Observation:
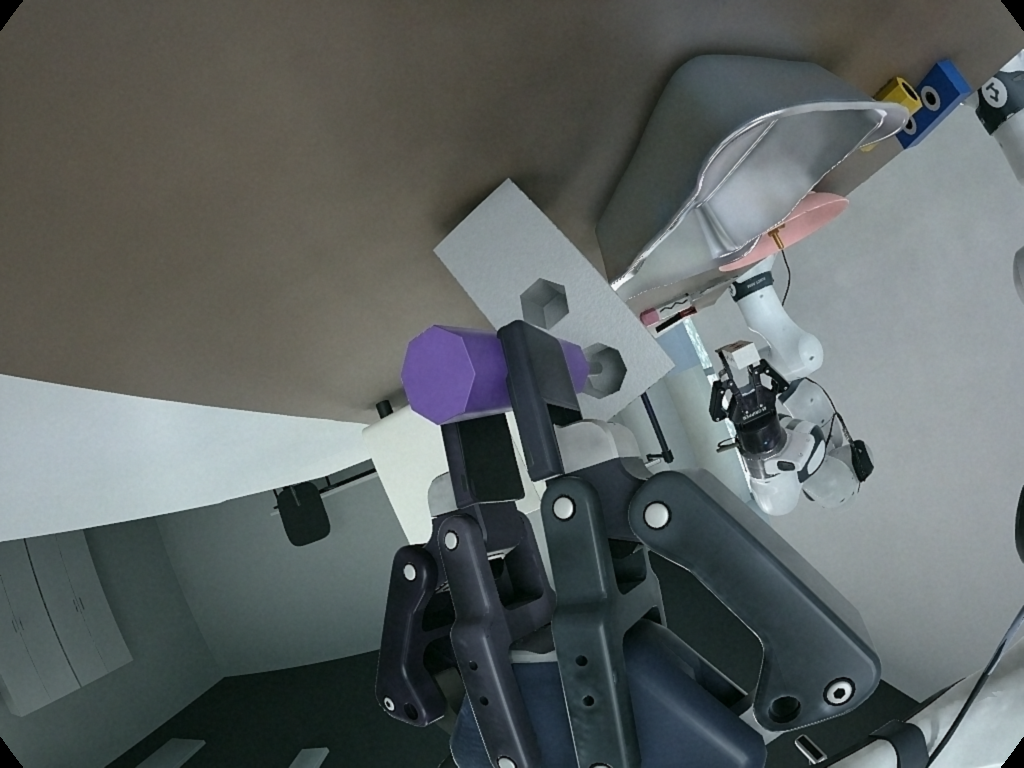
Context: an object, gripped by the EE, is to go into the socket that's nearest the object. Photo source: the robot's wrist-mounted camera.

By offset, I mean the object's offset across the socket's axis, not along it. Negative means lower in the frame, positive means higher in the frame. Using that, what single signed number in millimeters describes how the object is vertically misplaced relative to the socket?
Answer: +1.0 mm
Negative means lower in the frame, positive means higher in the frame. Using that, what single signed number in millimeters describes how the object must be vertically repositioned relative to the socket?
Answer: -1.0 mm
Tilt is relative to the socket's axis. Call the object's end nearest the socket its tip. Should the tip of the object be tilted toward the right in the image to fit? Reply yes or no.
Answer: no
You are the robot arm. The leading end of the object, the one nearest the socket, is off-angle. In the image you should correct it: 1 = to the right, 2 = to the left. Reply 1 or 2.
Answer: 2
